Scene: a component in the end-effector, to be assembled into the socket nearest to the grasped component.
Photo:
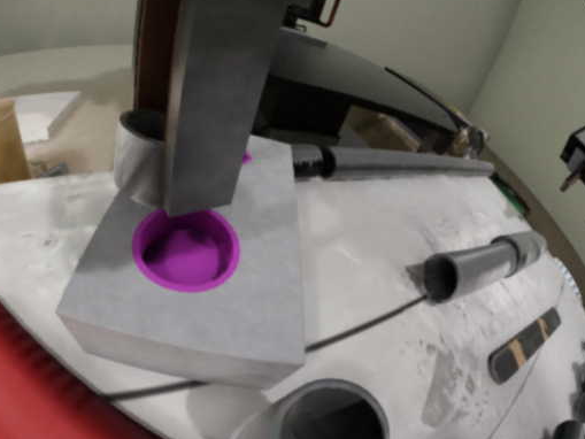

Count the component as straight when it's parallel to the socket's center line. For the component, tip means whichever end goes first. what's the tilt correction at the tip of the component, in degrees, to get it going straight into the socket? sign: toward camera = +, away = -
-8°
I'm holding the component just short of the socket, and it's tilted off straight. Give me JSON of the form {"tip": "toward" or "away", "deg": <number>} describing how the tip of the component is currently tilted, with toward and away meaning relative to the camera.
{"tip": "toward", "deg": 8}
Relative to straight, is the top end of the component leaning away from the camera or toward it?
It leans 8 degrees away from the camera.
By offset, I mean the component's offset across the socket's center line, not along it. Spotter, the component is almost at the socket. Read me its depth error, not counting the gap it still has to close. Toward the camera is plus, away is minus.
-10.8 mm
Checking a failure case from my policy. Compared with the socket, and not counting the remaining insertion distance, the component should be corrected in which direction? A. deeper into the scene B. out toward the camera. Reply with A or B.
B
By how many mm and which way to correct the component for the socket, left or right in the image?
10.2 mm right
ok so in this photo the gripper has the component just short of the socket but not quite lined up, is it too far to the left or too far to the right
too far to the left
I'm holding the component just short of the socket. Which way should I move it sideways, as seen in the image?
Right.
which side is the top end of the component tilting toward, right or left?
right
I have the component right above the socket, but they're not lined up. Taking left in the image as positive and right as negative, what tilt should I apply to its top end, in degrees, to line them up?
10°
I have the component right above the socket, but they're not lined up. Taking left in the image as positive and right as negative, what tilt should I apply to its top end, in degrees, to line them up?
10°
